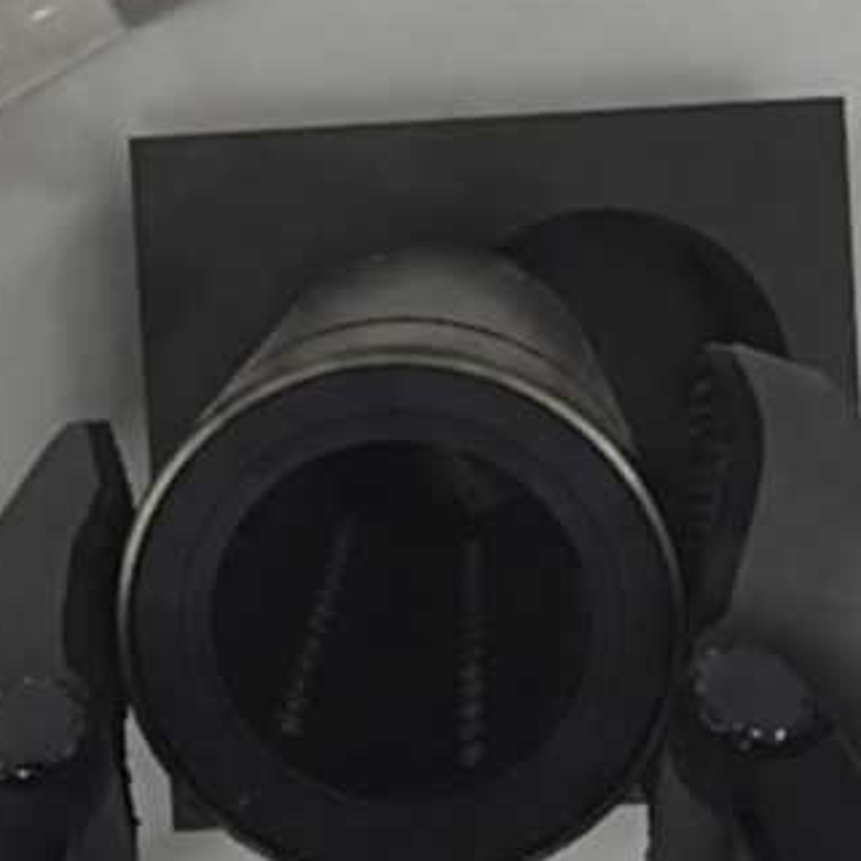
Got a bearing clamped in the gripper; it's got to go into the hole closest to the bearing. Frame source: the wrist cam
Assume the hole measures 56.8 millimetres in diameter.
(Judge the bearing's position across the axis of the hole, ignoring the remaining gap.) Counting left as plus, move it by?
-27 mm
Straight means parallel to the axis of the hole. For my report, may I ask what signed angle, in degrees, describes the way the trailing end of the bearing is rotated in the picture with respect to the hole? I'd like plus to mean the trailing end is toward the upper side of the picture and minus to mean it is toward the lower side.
-6°
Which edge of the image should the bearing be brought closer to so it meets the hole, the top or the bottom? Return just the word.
top
